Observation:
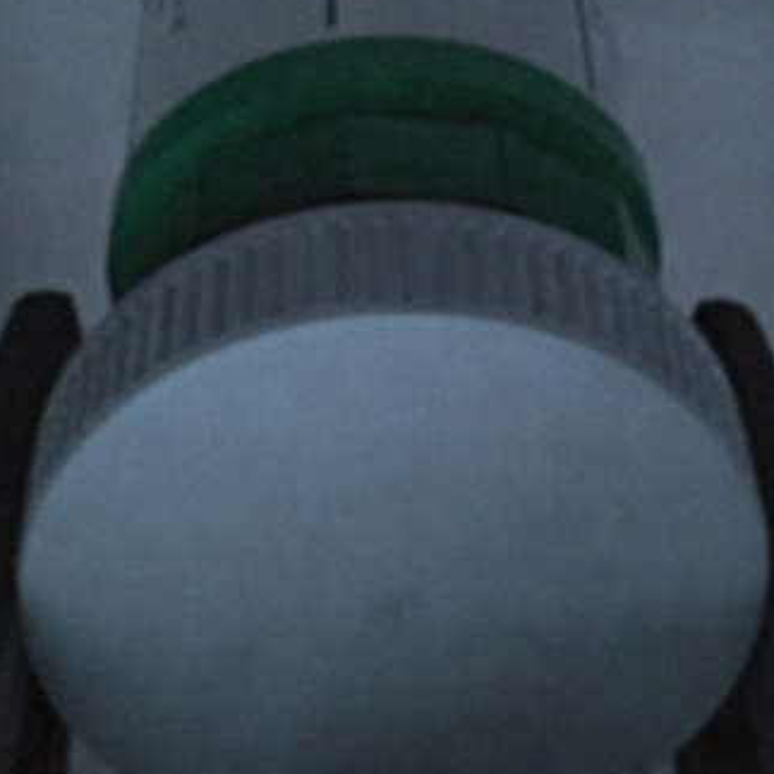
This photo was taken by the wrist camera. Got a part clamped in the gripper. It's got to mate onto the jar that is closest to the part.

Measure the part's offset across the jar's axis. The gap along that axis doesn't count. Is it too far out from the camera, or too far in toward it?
Too far in toward the camera, 2 mm.

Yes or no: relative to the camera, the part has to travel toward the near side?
No

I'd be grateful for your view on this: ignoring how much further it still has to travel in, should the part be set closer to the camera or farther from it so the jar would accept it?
farther

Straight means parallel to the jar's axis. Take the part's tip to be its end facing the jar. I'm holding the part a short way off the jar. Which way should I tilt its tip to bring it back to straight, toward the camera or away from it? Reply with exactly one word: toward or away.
toward

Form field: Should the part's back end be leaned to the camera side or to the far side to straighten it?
The back end should be leaned 13° to the far side.

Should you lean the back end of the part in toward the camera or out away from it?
away
